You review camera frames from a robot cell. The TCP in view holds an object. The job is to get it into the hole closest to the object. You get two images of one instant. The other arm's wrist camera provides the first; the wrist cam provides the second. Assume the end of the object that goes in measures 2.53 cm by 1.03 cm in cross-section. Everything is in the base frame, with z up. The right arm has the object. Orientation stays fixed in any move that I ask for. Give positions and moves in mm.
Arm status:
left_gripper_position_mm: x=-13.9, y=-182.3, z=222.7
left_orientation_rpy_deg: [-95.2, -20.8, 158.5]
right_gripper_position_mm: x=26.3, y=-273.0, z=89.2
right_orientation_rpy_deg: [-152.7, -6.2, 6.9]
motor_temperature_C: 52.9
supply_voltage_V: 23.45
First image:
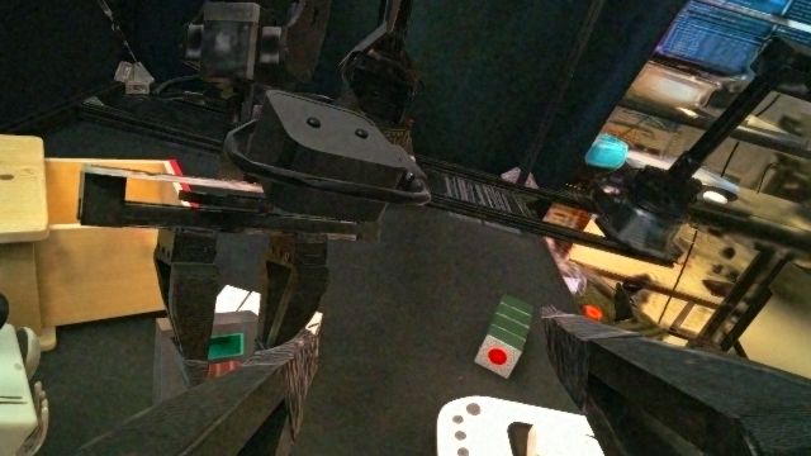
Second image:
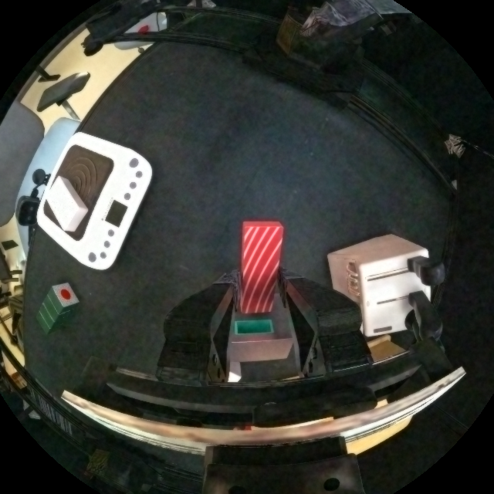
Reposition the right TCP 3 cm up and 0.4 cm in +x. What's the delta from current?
x=4.0, y=0.0, z=30.0
